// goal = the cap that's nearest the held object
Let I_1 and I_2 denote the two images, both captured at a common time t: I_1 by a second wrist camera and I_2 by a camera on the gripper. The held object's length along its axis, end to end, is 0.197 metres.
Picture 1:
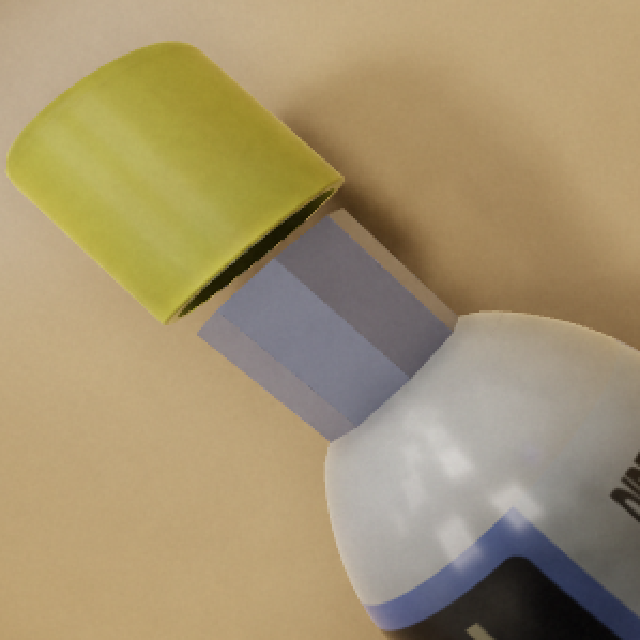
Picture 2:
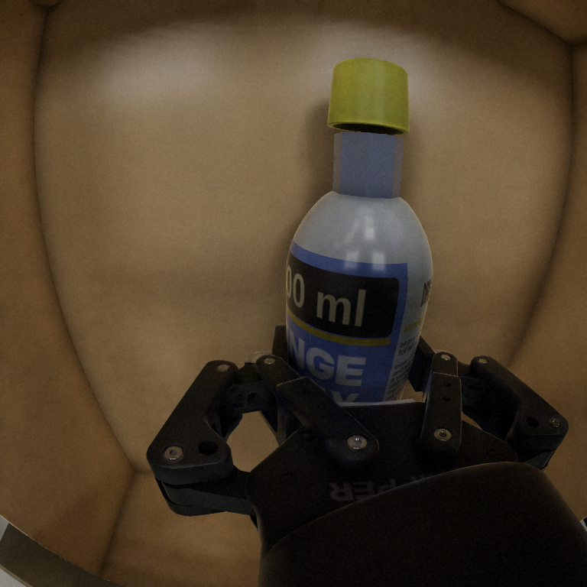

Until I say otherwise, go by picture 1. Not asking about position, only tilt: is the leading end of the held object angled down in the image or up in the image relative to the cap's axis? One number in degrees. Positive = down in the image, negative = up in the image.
1
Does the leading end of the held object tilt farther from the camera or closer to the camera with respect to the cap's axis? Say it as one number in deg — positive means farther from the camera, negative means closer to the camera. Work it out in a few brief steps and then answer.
If it were straight, the held object would be seen about 87° from end-on
It's seen about 87° from end-on
Its rear end leans 87 - 87 = 0°
=> 0
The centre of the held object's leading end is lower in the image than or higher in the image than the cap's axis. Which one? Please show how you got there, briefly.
Leading end at [272, 268], cap at [259, 250]
Gap along the axis ≈ 3.1 mm
Pushed straight in, it lands at [255, 253]
Its miss has a component of 4.3 px down in the image
Scale that way ≈ 6.88 px/mm
Offset = 4.3 / 6.88 = 0.6 mm
=> Lower
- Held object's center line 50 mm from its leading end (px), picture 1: [510, 477]
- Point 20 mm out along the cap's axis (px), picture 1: [361, 344]
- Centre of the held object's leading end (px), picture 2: [368, 135]
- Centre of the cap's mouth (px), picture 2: [368, 129]
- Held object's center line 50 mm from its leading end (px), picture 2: [361, 251]
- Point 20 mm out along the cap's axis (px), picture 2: [364, 175]
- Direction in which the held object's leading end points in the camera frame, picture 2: [0.01, -0.90, -0.43]
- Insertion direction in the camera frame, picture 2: [0.03, -0.90, -0.44]
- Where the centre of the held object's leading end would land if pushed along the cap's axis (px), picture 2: [369, 128]
